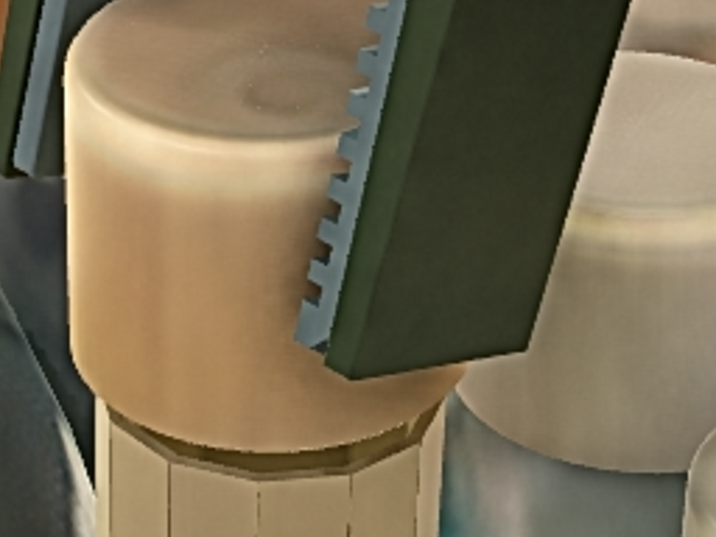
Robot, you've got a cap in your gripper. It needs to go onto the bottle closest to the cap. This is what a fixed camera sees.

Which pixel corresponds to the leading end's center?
(271, 337)
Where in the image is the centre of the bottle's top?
(270, 383)
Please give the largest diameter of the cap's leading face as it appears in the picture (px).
405 px
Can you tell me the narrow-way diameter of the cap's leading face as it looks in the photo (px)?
224 px
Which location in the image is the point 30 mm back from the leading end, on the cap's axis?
(266, 70)
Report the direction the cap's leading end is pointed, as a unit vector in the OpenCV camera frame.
[0.07, 0.87, 0.49]
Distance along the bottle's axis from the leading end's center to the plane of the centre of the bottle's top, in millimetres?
3.2 mm
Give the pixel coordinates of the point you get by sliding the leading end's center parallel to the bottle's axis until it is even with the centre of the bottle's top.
(270, 365)
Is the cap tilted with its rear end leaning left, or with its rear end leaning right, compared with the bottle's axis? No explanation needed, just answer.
left
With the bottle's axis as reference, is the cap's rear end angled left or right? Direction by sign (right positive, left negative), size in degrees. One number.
-3
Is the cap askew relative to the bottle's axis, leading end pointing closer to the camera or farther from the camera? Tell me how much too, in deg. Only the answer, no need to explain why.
farther, 2°
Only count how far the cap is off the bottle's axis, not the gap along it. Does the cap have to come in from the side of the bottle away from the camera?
Yes
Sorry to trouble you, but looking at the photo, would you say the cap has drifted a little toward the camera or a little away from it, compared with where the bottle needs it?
away
